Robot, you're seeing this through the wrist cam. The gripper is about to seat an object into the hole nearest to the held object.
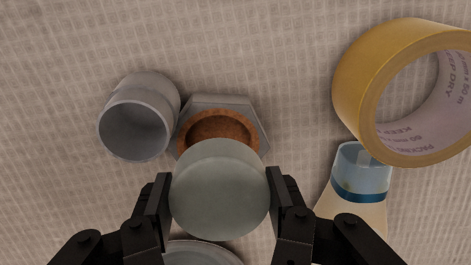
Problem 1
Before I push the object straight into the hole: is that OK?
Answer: Not yet. Tilt the object's rear end 4 deg to the far side, pivoting on its leading end. Move the object 16 mm to the far side. Then slide it straight in.
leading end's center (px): x=219, y=178
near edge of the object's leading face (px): x=218, y=137
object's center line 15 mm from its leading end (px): x=219, y=194
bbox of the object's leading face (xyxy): [173, 137, 264, 214]
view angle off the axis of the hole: 31 deg
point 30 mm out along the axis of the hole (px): x=218, y=168
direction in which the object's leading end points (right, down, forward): [-0.06, -0.41, 0.91]
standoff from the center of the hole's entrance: 64 mm
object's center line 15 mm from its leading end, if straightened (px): x=220, y=195
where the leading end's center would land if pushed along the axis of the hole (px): x=218, y=127
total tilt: 4 deg
